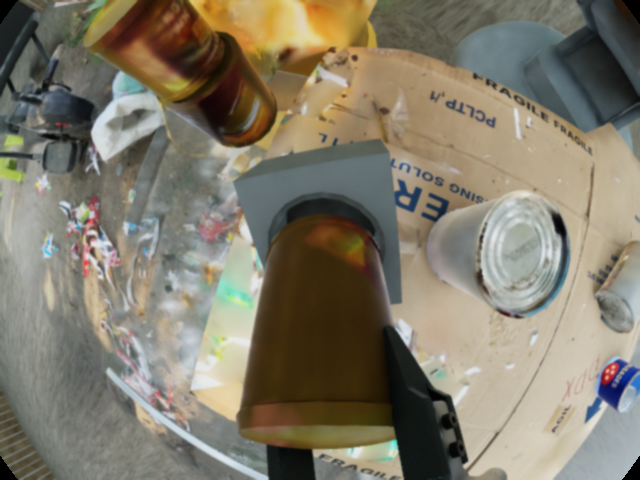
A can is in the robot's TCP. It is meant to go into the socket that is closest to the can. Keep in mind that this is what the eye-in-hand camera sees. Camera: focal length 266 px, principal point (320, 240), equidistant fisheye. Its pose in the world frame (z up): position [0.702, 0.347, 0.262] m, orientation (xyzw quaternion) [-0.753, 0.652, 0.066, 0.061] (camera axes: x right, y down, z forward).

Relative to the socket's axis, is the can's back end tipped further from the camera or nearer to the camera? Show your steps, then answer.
If it were straight, the can would be seen about 35° from end-on
It's seen about 43° from end-on
Its back end leans 43 - 35 = 8° further from the camera, so its leading end points nearer to the camera
Final answer: further
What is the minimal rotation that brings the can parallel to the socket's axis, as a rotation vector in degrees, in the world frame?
[-7, 9, -3]
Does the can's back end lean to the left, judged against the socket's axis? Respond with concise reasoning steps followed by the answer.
Leading end at (323, 260)
50 mm back along its center line: (324, 328)
If it were straight, that would be at (311, 317)
The difference has a component of 15.4 px to the right
At about 2.05 px/mm, that's 15.4 / 2.05 = 7.5 mm
Its back end leans asin(7.5 / 50) = 9° that way, so its leading end points to the left
Final answer: no
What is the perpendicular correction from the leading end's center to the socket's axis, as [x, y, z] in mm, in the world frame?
[0.2, 0.2, 0.1]
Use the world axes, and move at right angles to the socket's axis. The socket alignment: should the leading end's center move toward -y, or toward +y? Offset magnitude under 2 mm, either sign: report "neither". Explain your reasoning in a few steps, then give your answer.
Move to the right ≈ -0.2 mm, along [-0.06, -0.99, -0.15]
Move further from the camera ≈ -0.2 mm, along [-0.87, 0.13, -0.47]
y: -0.2 × -0.99 + -0.2 × 0.13 = 0.2 mm
Final answer: neither
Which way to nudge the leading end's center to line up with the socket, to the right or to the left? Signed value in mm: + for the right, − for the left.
-0.2
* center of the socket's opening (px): (325, 249)
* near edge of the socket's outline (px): (336, 198)
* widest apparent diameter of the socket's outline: 107 px
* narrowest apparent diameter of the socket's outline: 91 px
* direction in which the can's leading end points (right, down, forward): [0.00, -0.62, 0.78]
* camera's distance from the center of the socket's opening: 17.7 cm
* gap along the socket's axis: 12.1 mm
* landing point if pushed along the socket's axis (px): (325, 250)
